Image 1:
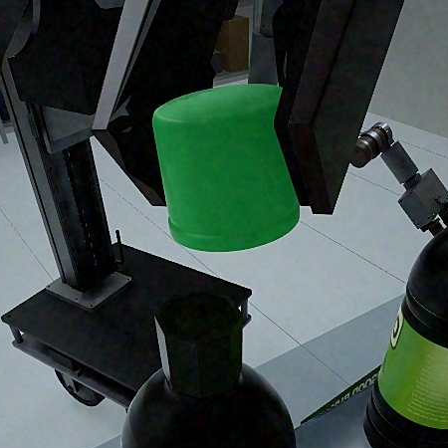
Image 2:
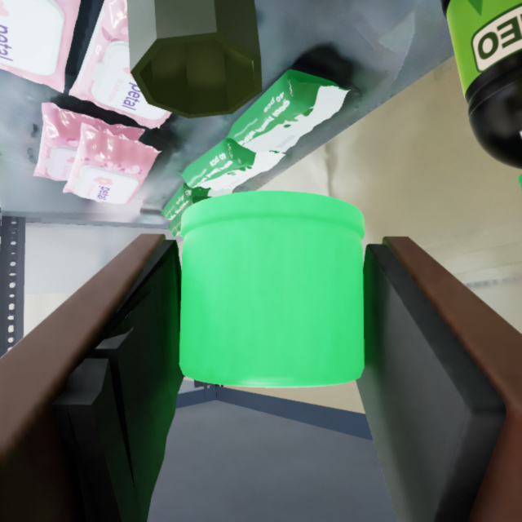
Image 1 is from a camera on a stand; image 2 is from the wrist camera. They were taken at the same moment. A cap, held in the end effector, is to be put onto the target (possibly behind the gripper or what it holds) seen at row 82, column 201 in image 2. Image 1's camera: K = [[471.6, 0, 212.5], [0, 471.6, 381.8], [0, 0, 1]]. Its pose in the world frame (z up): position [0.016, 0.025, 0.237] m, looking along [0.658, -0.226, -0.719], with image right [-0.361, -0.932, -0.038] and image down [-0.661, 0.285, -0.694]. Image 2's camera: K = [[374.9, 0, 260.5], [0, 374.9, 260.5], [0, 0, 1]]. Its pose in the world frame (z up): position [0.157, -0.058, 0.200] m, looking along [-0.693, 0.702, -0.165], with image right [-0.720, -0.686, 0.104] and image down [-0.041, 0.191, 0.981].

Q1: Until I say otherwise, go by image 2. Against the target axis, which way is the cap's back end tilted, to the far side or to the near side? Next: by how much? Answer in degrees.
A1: near side, 0.9°

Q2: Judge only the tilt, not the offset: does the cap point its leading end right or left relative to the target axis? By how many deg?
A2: right, 6.7°

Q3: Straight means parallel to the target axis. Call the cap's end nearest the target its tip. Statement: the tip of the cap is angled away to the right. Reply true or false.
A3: true

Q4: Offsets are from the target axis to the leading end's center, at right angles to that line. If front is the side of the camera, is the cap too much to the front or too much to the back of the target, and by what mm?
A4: Too much to the front, 2 mm.

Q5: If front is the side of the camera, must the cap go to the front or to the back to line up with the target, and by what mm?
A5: To the back, 2 mm.
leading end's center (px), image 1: (234, 221)
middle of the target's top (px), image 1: (198, 314)
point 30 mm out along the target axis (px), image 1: (190, 213)
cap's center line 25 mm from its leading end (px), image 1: (220, 100)
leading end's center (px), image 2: (272, 222)
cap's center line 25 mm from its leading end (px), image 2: (271, 374)
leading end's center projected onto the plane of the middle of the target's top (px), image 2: (254, 70)
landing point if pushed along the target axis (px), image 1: (234, 319)

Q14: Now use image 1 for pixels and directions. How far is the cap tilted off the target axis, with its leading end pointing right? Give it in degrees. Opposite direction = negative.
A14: 5.5

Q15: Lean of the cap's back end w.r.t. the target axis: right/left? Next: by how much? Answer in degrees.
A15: left, 5.5°

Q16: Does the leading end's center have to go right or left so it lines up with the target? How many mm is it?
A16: left, 10 mm

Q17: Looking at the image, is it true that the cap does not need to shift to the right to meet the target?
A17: Yes

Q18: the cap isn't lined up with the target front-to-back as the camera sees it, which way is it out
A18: forward, toward the camera

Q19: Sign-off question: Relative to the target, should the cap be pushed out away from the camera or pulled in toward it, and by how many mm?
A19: Out away from the camera, 3 mm
